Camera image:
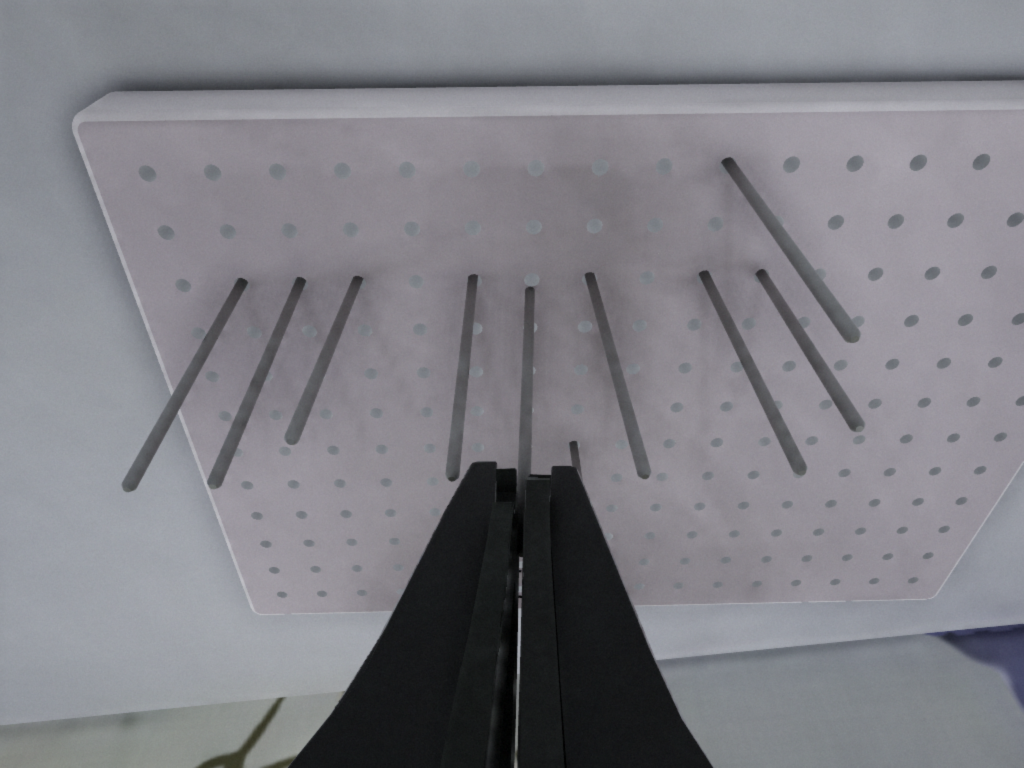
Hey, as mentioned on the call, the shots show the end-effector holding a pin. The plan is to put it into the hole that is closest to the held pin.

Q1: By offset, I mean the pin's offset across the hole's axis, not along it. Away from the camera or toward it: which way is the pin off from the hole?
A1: away
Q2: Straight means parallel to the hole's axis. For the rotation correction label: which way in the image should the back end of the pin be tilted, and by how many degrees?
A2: Right, 3°
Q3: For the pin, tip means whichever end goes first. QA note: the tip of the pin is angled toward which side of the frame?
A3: Right
